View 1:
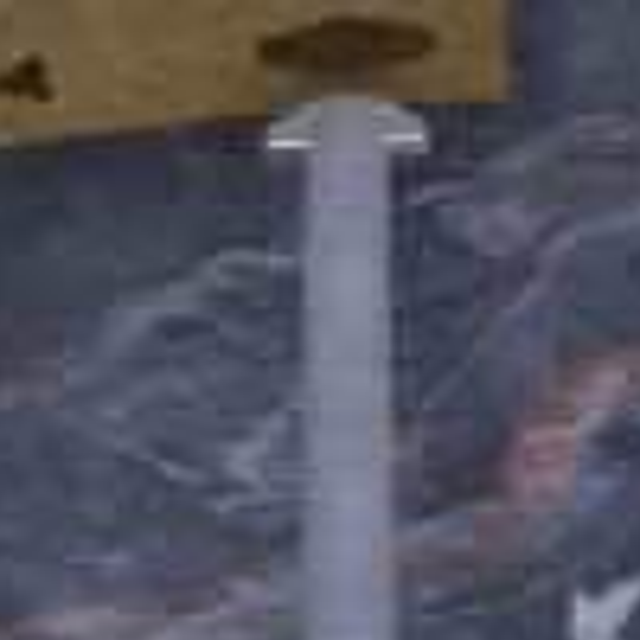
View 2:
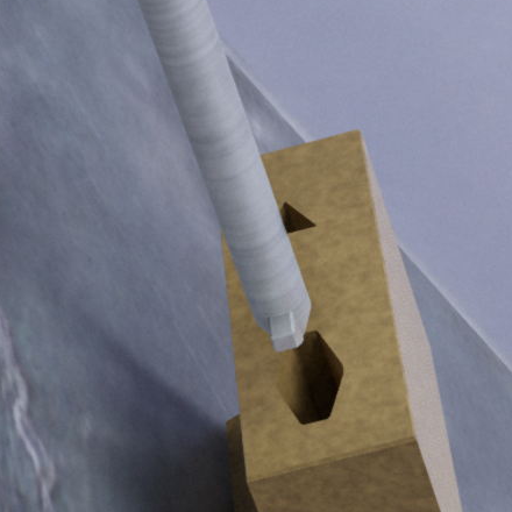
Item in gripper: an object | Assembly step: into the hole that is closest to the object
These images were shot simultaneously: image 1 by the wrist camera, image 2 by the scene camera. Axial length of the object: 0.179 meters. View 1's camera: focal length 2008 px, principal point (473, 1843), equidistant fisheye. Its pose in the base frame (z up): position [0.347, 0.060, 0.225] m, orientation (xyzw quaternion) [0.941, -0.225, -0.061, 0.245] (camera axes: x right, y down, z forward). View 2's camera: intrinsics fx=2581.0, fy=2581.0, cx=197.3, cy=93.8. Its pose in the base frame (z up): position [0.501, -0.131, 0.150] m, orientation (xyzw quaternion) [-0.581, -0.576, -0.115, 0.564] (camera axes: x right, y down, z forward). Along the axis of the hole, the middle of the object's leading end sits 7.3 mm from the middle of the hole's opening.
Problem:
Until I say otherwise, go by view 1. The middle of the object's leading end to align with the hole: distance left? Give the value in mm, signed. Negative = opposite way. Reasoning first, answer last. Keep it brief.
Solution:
Leading end at (346, 101), hole at (347, 46)
Gap along the axis ≈ 7.3 mm
Pushed straight in, it lands at (345, 49)
Its miss has a component of 1.4 px left
Scale that way ≈ 11.34 px/mm
Offset = 1.4 / 11.34 = 0.1 mm
Answer: -0.1
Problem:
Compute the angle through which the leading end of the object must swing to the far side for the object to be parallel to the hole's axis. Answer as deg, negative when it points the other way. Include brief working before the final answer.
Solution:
Leading end at (346, 101)
50 mm back along its center line: (348, 541)
If it were straight, that would be at (356, 542)
The difference has a component of 1.0 px to the near side
At about 6.03 px/mm, that's 1.0 / 6.03 = 0.2 mm
Its rear end leans asin(0.2 / 50) = 0° that way
Answer: 0
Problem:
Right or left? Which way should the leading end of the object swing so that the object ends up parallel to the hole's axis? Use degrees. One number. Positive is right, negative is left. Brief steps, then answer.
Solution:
Leading end at (346, 101)
50 mm back along its center line: (348, 541)
If it were straight, that would be at (356, 542)
The difference has a component of 7.8 px left
At about 12.82 px/mm, that's 7.8 / 12.82 = 0.6 mm
Its rear end leans asin(0.6 / 50) = 1° that way, so its leading end points right
Answer: -1
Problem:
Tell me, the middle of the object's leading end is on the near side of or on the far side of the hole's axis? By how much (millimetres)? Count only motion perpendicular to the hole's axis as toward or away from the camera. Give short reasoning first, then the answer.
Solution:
View 1: leading end at (346, 101), hole at (347, 46)
View 2: leading end at (291, 334), hole at (309, 376)
Let g be the gap along the axis, d the offset away from view 1's camera, and s the offset to the right in view 1
s ≈ -0.1 mm
In view 1 it looks 5.5 mm out along the axis: 0.71 g + 0.7 d = 5.5
In view 2 it looks -0.3 mm across the axis (right is positive): -0.98 d - 0.21 s = -0.3
Solving: g = 7.4 mm, d = 0.3 mm
Answer: far side, 0.3 mm
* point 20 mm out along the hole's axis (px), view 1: (349, 197)
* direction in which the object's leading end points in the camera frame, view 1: [-0.03, -0.99, -0.12]
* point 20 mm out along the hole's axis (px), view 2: (266, 258)
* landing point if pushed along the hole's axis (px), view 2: (306, 376)
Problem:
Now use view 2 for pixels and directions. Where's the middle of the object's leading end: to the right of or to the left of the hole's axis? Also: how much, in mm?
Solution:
left, 0.3 mm
